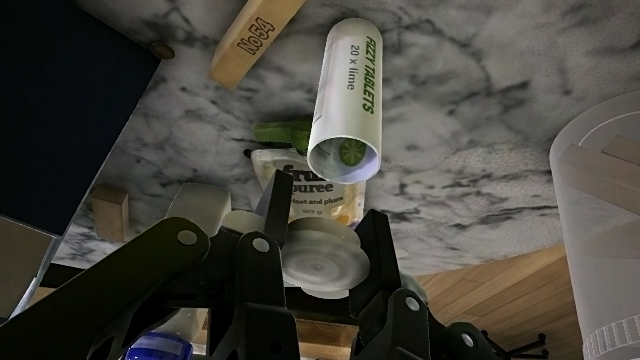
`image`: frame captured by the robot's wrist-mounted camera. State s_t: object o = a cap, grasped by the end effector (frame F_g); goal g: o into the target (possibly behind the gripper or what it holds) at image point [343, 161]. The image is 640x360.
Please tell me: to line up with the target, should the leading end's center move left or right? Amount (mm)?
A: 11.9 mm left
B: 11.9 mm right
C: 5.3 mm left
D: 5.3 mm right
D
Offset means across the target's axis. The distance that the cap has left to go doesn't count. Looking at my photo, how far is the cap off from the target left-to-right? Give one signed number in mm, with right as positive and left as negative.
-5.3 mm
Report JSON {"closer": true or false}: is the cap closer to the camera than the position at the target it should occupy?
{"closer": false}
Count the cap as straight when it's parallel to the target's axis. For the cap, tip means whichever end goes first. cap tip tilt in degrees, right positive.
3
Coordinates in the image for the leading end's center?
(321, 240)
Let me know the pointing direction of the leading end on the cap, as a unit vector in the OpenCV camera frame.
[0.15, -0.74, 0.65]
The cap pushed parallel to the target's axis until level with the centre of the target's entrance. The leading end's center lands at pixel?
(330, 163)
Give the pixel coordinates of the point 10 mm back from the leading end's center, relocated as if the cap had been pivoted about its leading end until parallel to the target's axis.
(318, 266)
